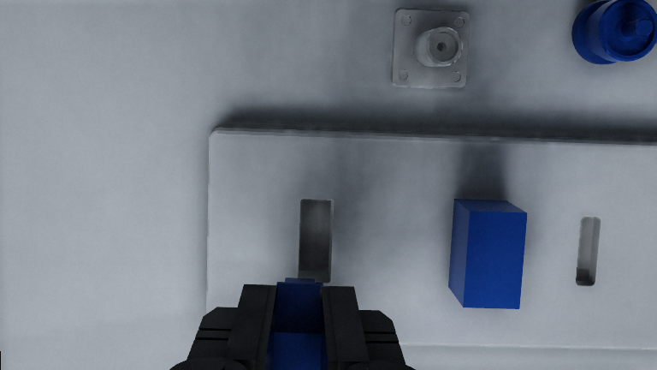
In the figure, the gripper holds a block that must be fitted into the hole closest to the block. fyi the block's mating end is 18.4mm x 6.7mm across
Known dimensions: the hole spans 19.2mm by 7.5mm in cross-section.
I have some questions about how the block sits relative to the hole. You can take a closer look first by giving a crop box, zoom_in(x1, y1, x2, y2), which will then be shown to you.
zoom_in(150, 60, 460, 370)
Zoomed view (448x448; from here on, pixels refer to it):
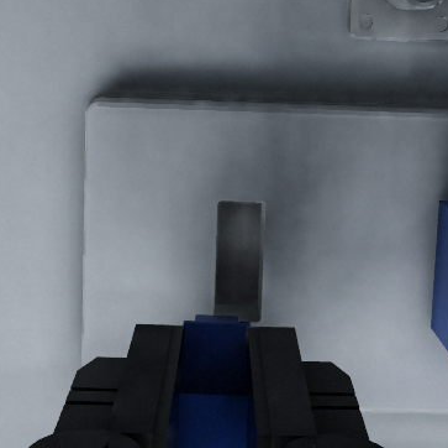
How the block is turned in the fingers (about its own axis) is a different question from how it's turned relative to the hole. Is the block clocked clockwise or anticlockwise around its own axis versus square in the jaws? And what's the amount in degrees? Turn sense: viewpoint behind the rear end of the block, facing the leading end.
1° clockwise
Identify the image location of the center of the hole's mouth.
x=239, y=262
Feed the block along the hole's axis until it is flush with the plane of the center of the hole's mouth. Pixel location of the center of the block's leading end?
x=214, y=358
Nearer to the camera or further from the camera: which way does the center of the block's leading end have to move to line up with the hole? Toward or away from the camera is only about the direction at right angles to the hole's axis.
nearer
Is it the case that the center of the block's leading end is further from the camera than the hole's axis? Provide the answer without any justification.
yes
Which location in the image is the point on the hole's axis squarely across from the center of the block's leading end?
x=240, y=273
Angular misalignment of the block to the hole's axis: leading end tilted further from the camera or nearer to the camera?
further
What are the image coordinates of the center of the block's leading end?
x=214, y=373
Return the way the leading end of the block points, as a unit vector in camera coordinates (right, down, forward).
[-0.03, -0.12, 0.99]
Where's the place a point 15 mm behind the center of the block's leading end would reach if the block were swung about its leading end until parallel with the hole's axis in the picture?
x=215, y=407
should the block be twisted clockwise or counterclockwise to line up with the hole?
counterclockwise
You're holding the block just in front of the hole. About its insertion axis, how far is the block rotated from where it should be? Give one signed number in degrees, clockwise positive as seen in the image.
+2°
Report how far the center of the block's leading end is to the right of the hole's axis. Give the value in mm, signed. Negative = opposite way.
-5.0
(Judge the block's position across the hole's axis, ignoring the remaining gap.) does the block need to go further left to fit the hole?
no
